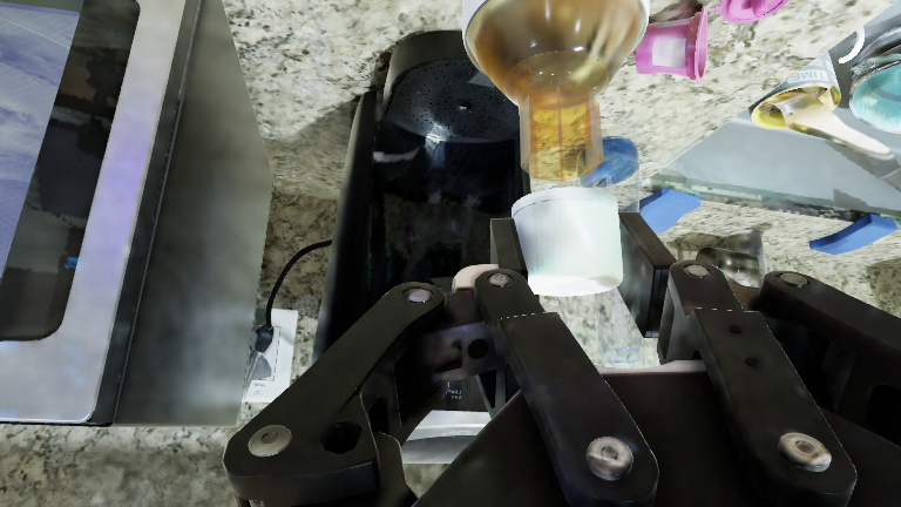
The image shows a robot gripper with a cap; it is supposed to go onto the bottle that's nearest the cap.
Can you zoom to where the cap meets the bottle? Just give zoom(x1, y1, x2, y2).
zoom(430, 50, 710, 330)
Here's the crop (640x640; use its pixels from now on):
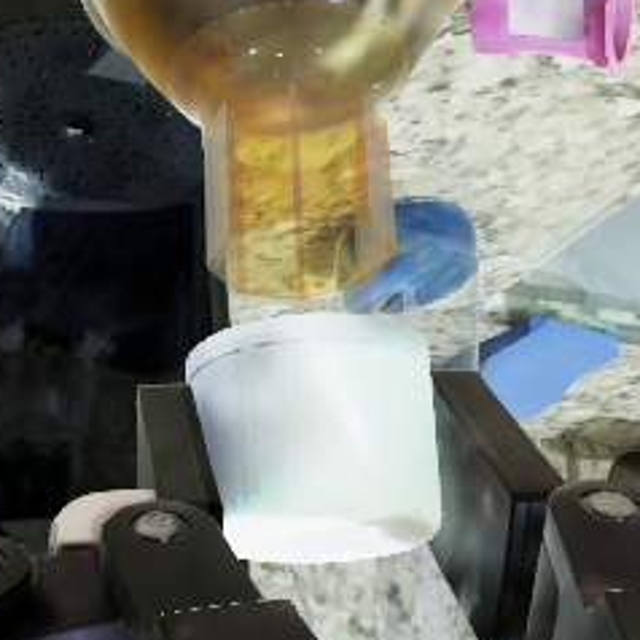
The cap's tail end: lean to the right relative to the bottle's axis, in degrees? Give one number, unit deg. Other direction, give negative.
0
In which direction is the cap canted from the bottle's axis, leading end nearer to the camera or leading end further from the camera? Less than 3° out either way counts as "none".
none
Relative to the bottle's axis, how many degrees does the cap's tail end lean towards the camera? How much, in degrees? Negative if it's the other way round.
-1
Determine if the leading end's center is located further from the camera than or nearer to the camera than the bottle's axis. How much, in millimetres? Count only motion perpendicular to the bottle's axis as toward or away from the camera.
8 mm nearer
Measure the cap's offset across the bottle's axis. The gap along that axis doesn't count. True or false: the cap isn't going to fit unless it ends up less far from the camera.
False
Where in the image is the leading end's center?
(304, 359)
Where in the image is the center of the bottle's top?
(300, 260)
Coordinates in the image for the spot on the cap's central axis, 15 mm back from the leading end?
(308, 467)
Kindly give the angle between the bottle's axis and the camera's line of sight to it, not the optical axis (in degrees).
63
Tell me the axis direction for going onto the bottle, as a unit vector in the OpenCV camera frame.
[0.02, -0.95, 0.31]
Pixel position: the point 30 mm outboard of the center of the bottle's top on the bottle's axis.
(309, 457)
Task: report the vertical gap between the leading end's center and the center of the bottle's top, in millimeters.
19
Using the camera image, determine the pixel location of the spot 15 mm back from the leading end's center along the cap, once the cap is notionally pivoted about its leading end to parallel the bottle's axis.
(309, 466)
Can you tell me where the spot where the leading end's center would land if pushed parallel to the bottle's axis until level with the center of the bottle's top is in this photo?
(298, 233)
